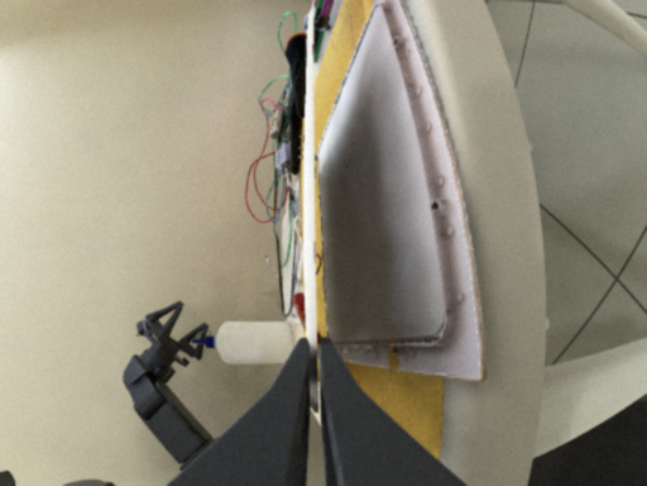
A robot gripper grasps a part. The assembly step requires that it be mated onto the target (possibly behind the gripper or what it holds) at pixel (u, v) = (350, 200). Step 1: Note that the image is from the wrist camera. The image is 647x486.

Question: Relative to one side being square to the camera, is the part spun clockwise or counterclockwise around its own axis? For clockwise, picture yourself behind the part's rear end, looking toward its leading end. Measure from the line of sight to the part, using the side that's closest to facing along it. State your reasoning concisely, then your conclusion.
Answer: Across its leading end, its midline runs from (313, 105) to (316, 394)
Square to the camera, that would run from (313, 77) to (315, 378)
So it's rolled about 21° counterclockwise
Answer: Counterclockwise
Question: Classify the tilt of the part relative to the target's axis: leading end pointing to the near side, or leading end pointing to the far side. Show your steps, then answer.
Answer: If it were straight, the part would be seen about 79° from end-on
It's seen about 90° from end-on
Its rear end leans 90 - 79 = 11° to the far side, so its leading end points to the near side
Answer: Near side
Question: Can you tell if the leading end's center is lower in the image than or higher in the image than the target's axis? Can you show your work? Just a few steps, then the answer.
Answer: Leading end at (313, 228), target at (350, 200)
Gap along the axis ≈ 26.5 mm
Pushed straight on, it lands at (353, 228)
Its miss has a component of 28.4 px toward the bottom of the picture
Scale that way ≈ 1.5 px/mm
Offset = 28.4 / 1.5 = 18.9 mm
Answer: Lower
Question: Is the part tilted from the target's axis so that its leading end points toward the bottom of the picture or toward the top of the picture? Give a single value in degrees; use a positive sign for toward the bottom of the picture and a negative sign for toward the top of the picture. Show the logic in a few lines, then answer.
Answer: Leading end at (313, 228)
10 mm back along its center line: (298, 228)
If it were straight, that would be at (298, 227)
The difference has a component of 0.5 px toward the bottom of the picture
At about 1.58 px/mm, that's 0.5 / 1.58 = 0.3 mm
Its rear end leans asin(0.3 / 10) = 2° that way, so its leading end points toward the top of the picture
Answer: -2
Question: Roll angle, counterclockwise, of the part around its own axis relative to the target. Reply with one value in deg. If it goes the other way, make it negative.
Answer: 1
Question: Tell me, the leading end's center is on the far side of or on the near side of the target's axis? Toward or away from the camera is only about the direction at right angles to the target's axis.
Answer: Near side
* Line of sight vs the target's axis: 73°
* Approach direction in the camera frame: [0.98, 0.01, 0.21]
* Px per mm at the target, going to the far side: 0.4
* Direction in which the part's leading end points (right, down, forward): [1.00, -0.01, 0.03]
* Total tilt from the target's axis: 10°
